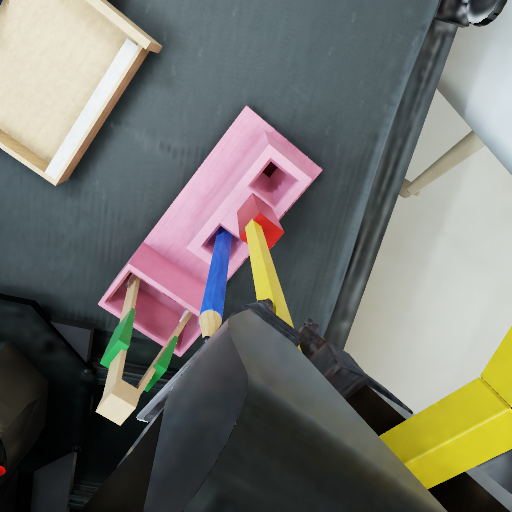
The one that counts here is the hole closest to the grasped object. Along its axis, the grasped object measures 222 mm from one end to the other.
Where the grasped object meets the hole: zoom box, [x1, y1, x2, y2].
[210, 130, 350, 270]
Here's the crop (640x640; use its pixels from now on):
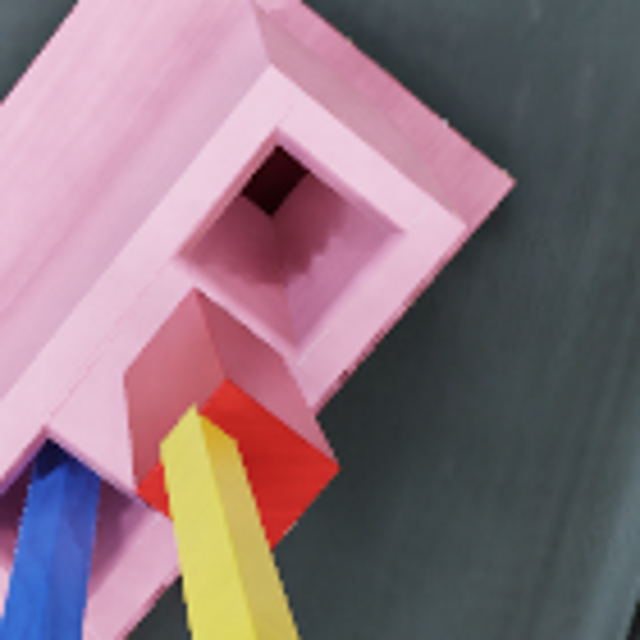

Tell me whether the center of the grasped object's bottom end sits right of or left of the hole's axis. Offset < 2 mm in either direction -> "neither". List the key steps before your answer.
Leading end at (202, 365), hole at (287, 247)
Gap along the axis ≈ 12.9 mm
Pushed straight in, it lands at (201, 339)
Its miss has a component of 85.5 px left
Scale that way ≈ 7.45 px/mm
Offset = 85.5 / 7.45 = 11.5 mm
So: left

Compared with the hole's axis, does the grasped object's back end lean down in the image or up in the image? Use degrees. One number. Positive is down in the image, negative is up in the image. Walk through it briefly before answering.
Leading end at (202, 365)
50 mm back along its center line: (230, 456)
If it were straight, that would be at (207, 492)
The difference has a component of 34.5 px up in the image
At about 8.97 px/mm, that's 34.5 / 8.97 = 3.8 mm
Its back end leans asin(3.8 / 50) = 4° that way, so its leading end points down in the image
So: -4

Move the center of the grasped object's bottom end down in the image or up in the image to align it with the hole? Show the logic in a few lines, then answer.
Leading end at (202, 365), hole at (287, 247)
Gap along the axis ≈ 12.9 mm
Pushed straight in, it lands at (201, 339)
Its miss has a component of 92.3 px down in the image
Scale that way ≈ 7.32 px/mm
Offset = 92.3 / 7.32 = 12.6 mm
So: up

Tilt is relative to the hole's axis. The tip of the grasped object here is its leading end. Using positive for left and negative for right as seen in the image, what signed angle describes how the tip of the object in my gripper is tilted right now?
3°

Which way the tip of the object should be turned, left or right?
It should be turned to the right.

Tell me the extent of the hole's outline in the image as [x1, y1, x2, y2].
[172, 129, 404, 359]

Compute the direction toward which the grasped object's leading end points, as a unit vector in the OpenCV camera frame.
[-0.06, -0.29, 0.95]
